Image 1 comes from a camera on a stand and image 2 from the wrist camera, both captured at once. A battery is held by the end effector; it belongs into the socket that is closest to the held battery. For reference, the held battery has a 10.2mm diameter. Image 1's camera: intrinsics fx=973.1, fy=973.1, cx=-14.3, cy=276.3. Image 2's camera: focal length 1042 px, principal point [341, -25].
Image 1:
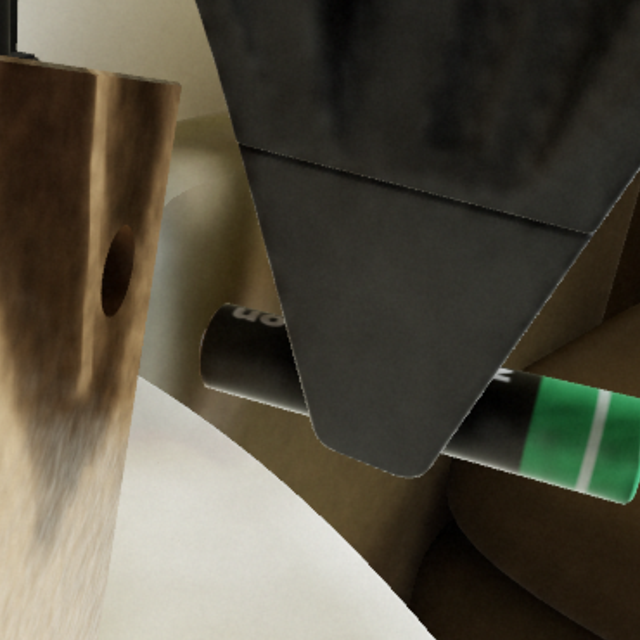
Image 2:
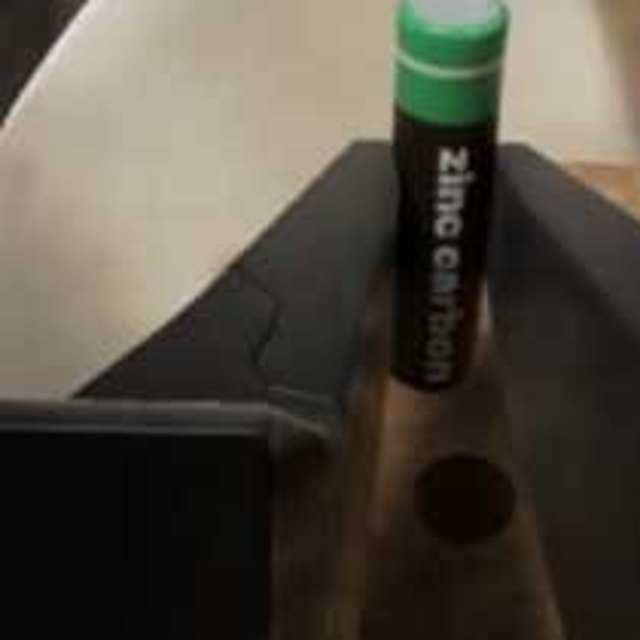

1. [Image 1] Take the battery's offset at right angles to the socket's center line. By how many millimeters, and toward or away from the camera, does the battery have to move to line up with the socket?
5.8 mm toward the camera.
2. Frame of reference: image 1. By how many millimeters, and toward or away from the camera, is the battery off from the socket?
5.8 mm away from the camera.
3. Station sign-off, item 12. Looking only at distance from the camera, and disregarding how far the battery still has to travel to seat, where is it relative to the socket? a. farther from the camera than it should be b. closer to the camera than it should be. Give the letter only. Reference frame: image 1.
a
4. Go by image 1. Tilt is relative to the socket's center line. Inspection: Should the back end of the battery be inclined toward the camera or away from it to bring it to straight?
The back end should be inclined 6° away from the camera.
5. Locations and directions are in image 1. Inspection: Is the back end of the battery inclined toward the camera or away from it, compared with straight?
The back end is inclined 6° toward the camera.
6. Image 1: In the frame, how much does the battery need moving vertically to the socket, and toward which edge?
6.1 mm, toward the top edge
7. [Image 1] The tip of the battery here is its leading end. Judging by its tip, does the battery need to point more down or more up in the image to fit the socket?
down
